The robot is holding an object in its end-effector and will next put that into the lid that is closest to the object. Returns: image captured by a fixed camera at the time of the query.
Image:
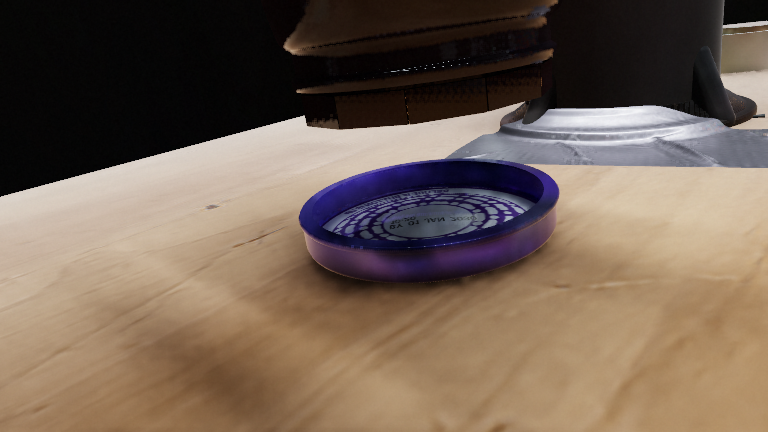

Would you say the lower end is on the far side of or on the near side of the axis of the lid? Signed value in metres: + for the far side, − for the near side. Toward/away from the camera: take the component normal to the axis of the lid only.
0.000

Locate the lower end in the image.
(425, 105)

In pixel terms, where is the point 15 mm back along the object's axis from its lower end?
(418, 41)

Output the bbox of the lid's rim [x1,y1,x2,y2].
[312, 163, 543, 240]

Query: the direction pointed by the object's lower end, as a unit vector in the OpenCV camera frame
[0.14, 0.93, 0.34]

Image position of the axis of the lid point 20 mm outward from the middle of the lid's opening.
(416, 118)

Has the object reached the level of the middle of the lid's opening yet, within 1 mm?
no

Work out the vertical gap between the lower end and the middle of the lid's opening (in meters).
0.023

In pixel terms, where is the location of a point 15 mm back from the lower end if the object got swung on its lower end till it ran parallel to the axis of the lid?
(418, 41)
